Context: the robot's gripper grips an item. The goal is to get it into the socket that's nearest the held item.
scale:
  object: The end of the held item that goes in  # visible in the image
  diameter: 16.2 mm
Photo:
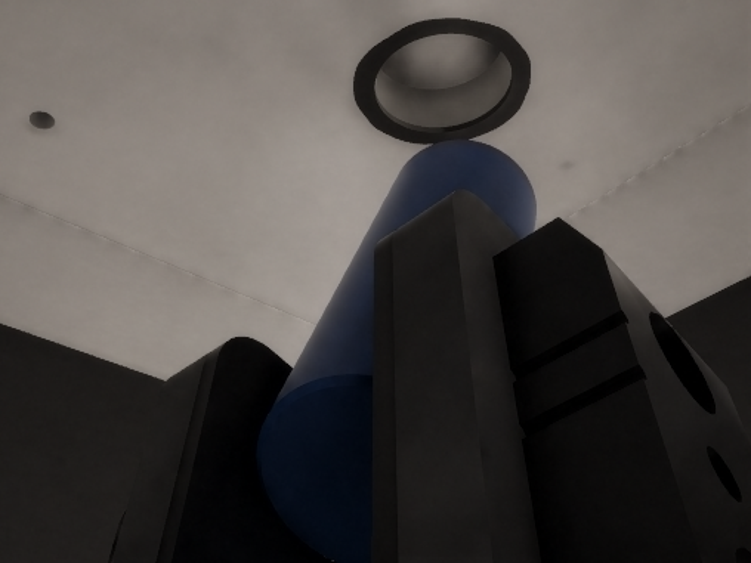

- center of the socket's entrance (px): (443, 85)
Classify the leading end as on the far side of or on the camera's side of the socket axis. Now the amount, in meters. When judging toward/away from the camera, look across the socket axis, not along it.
0.000 m
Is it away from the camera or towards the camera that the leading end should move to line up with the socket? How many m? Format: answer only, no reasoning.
0.000 m
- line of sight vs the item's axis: 23 degrees
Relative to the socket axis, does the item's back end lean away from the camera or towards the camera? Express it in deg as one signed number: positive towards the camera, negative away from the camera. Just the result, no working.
+31
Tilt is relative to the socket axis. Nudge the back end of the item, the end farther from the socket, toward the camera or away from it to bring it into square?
Away from it
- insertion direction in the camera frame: [0.02, -0.78, 0.62]
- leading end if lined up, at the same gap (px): (457, 208)
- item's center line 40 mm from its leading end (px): (392, 399)
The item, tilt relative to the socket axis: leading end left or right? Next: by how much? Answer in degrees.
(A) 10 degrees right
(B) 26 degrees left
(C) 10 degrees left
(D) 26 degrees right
A
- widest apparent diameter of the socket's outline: 138 px
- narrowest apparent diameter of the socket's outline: 98 px
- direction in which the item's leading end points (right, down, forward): [0.30, -0.37, 0.88]
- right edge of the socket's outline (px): (513, 75)
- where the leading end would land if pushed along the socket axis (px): (447, 84)
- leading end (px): (462, 206)
